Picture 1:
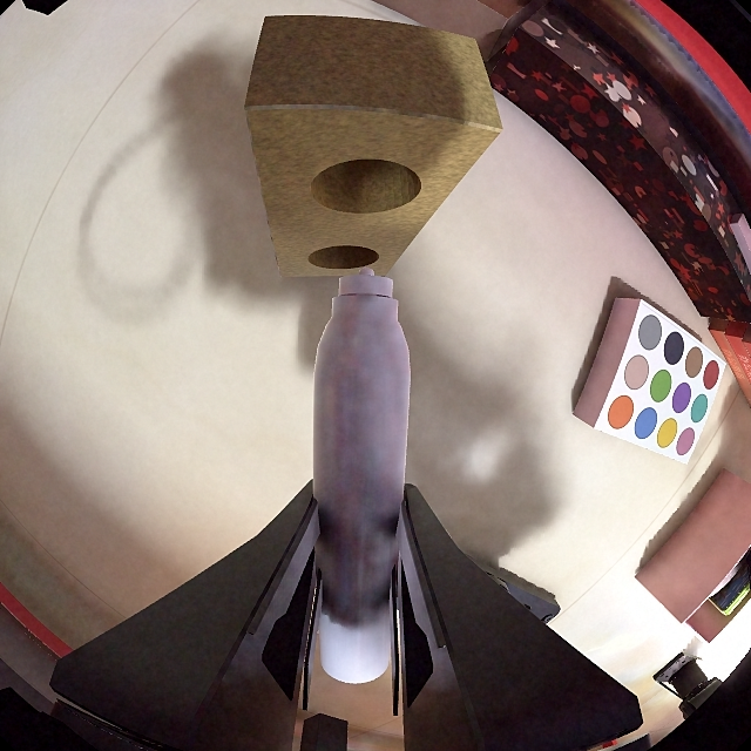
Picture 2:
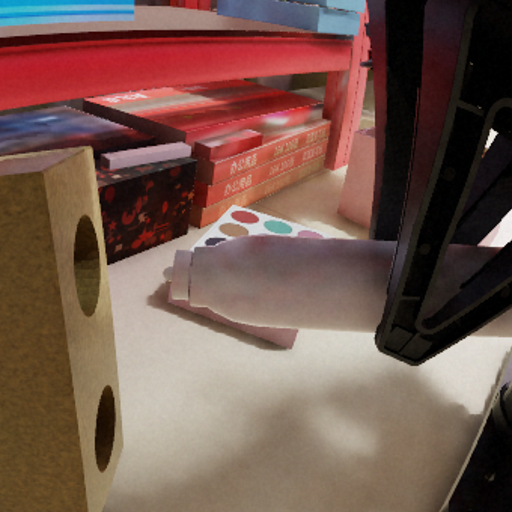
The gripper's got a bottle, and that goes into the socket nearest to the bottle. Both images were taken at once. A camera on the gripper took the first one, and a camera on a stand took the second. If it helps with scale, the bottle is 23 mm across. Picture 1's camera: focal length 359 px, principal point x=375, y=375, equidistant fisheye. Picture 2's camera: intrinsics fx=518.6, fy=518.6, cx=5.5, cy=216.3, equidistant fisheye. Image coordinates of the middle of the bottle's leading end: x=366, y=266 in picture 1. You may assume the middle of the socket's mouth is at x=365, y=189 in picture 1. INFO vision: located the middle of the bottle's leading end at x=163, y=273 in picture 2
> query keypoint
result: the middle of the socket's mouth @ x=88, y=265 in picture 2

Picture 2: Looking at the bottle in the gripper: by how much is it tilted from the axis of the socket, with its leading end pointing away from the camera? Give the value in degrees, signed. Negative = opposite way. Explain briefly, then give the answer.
If it were straight, the bottle would be seen about 83° from end-on
It's seen about 82° from end-on
Its tail end leans 83 - 82 = 1° closer to the camera, so its leading end points farther from the camera
So: 1
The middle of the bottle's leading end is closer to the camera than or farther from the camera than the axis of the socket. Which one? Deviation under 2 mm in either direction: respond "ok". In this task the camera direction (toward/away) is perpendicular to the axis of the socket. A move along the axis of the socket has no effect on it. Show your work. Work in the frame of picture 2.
Picture 2: leading end at x=163, y=273, socket at x=88, y=265
Picture 1: leading end at x=366, y=266, socket at x=365, y=189
Let g be the gap along the axis, d the offset away from picture 2's camera, and s the offset downward in picture 2
s ≈ 2.9 mm
In picture 2 it looks 19.4 mm out along the axis: 0.97 g + 0.25 d = 19.4
In picture 1 it looks -0.6 mm across the axis (right is positive): 0.87 d - 0.49 s = -0.6
Solving: g = 19.8 mm, d = 0.9 mm
So: ok
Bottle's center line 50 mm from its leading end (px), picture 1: x=358, y=470
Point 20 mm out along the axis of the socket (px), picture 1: x=368, y=263
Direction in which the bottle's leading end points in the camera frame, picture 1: [0.04, -1.00, -0.09]
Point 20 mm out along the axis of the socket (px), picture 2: x=162, y=262
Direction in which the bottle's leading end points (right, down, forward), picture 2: [-0.90, -0.05, 0.43]
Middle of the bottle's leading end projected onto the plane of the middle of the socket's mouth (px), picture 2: x=89, y=276
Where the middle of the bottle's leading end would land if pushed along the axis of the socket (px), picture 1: x=363, y=195
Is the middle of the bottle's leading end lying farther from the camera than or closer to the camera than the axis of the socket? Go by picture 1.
Farther
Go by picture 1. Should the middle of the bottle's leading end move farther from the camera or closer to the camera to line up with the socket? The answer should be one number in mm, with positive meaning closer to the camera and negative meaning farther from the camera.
3.0
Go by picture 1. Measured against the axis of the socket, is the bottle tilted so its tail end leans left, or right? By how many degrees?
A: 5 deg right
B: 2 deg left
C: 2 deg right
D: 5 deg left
D
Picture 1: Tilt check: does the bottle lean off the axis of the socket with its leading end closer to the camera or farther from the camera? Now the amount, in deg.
Closer, 5 deg
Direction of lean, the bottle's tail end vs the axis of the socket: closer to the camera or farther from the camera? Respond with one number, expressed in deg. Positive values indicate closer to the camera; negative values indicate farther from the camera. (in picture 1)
-5
